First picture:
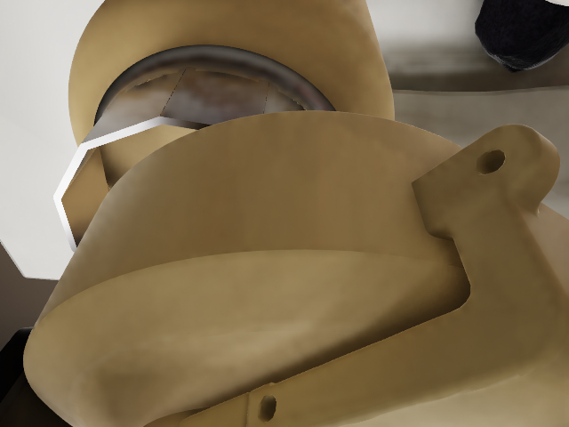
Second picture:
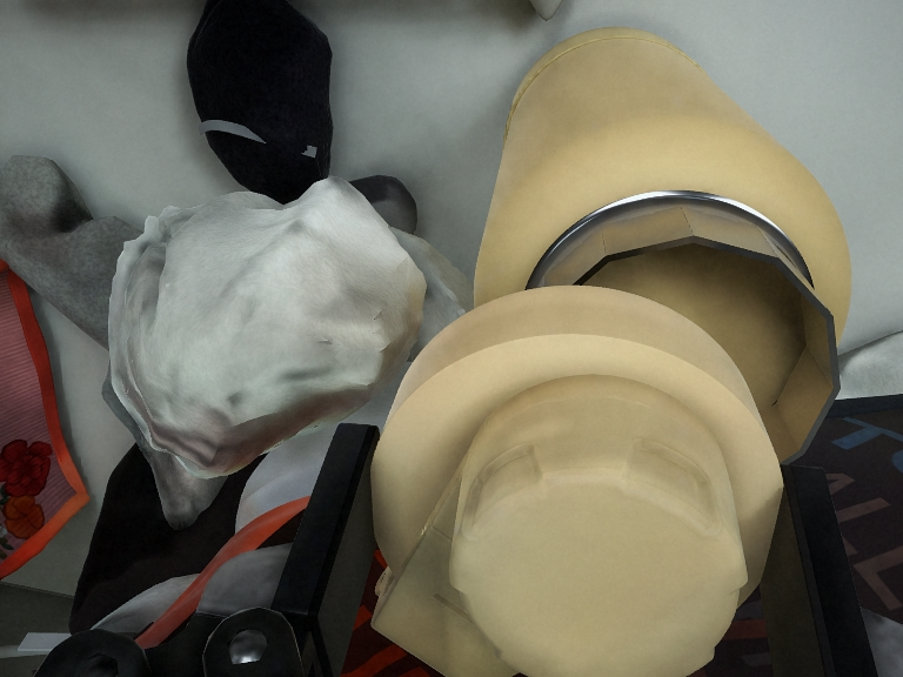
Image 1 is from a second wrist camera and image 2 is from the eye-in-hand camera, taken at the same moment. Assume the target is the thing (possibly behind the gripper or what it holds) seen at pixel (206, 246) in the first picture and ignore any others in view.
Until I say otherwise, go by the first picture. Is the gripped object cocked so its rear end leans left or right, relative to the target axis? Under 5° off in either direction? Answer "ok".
ok
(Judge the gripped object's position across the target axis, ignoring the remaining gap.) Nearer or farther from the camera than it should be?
nearer
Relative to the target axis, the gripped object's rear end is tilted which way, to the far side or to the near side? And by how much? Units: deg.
0°
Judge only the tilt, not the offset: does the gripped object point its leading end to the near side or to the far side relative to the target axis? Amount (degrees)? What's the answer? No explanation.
0°
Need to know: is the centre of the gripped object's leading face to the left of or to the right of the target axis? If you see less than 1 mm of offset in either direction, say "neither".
right
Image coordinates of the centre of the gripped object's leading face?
[304, 294]
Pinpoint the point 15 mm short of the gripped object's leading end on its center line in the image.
[303, 383]
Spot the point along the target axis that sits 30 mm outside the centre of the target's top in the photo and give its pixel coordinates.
[169, 386]
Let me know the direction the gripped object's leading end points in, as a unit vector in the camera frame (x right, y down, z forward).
[0.04, -0.70, 0.72]
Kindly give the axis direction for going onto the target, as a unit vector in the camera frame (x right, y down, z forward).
[0.06, -0.69, 0.72]
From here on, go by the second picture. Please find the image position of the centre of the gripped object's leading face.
[568, 451]
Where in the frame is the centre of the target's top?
[678, 383]
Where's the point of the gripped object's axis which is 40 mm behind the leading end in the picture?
[567, 609]
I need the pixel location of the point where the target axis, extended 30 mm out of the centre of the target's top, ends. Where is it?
[702, 472]
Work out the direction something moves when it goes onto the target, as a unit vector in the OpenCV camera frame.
[0.12, -0.45, 0.89]
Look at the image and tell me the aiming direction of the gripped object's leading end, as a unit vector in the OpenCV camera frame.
[0.14, -0.45, 0.89]
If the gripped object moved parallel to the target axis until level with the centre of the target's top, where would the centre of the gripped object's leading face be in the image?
[567, 405]
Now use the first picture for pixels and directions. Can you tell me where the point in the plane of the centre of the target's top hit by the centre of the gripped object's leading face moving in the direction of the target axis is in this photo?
[305, 222]
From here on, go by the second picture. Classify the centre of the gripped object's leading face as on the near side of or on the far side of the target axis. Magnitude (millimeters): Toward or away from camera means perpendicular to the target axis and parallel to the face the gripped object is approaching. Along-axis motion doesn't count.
far side, 2 mm
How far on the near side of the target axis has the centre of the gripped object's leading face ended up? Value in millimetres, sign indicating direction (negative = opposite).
-2
